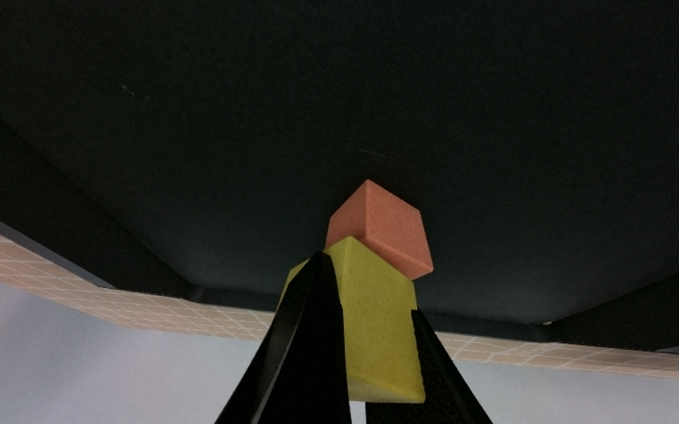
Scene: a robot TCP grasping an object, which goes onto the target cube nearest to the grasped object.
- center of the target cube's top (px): (373,272)
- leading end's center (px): (349,274)
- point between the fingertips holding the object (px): (349,293)
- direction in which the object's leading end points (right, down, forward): [0.13, -0.66, 0.74]
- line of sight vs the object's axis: 59°
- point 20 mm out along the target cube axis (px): (374,323)
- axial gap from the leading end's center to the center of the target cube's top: 5.1 mm
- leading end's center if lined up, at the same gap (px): (374,284)
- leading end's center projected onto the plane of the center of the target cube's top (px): (350,263)
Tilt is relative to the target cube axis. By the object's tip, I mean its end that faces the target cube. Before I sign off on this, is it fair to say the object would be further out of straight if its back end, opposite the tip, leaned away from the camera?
No
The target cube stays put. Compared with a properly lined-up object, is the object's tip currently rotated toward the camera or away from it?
The tip is rotated 3° away from the camera.
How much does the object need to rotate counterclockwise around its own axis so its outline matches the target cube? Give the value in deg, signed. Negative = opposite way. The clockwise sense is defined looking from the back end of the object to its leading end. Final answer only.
+10
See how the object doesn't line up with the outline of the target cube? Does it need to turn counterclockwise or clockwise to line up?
counterclockwise
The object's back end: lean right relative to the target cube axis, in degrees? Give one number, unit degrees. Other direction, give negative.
-1
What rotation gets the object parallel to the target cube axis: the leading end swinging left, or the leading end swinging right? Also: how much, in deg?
1° left
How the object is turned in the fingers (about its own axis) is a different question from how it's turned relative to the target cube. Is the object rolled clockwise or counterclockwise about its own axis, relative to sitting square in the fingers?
clockwise
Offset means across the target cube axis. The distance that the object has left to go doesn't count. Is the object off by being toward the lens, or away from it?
Toward the lens, 6.6 mm.
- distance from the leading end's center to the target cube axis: 11.7 mm
